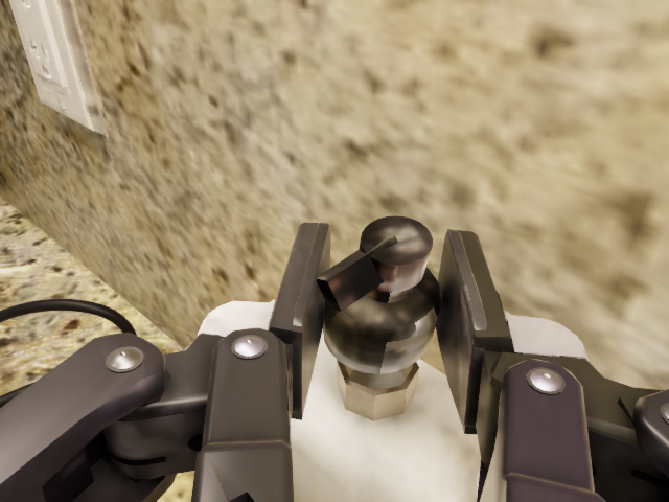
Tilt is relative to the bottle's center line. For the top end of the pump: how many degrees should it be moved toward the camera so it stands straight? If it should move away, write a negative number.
-11°

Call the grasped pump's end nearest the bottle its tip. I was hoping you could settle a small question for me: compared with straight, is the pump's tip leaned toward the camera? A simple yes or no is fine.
No

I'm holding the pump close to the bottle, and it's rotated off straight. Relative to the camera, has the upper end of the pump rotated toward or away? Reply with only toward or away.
toward

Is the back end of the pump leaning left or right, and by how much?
Right, 5°

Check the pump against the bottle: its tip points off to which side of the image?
Left

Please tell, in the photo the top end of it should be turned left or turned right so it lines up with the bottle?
left
